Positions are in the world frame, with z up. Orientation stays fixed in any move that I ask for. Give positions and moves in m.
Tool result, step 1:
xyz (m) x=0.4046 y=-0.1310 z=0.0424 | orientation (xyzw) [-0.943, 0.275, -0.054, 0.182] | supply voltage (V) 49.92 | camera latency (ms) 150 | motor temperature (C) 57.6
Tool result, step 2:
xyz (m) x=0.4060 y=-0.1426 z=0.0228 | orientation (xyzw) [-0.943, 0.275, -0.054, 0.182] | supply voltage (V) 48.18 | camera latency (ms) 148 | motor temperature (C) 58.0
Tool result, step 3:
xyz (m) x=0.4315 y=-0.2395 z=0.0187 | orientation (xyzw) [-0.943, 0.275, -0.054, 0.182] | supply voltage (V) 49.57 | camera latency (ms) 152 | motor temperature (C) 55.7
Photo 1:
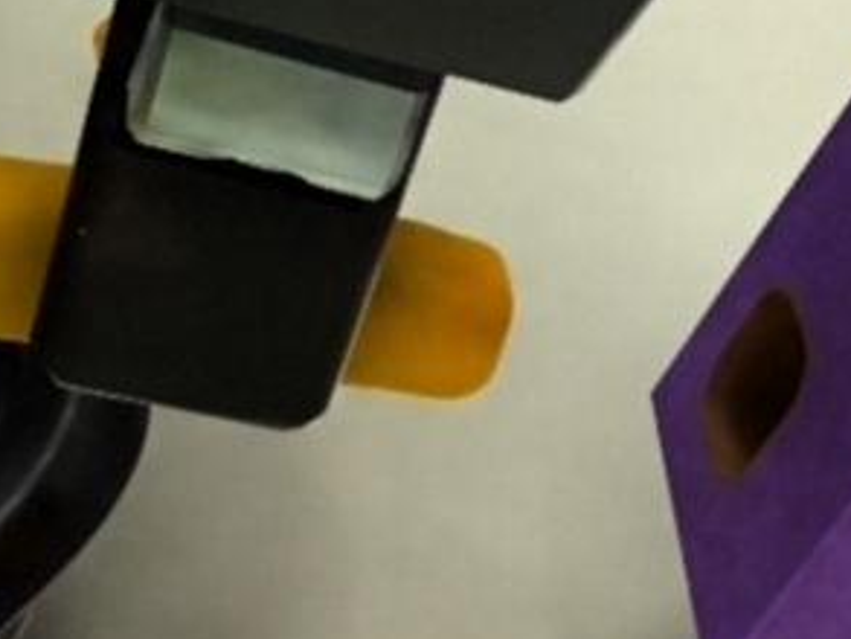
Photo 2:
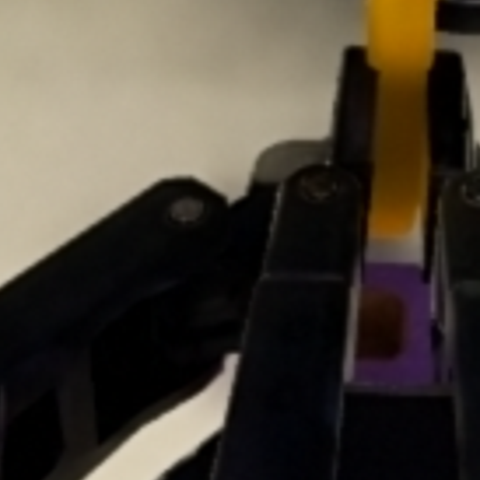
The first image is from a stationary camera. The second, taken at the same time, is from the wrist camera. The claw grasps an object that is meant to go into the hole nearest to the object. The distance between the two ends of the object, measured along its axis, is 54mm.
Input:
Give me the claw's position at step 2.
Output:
x=0.4060 y=-0.1426 z=0.0228

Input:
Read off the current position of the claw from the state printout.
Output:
x=0.4315 y=-0.2395 z=0.0187
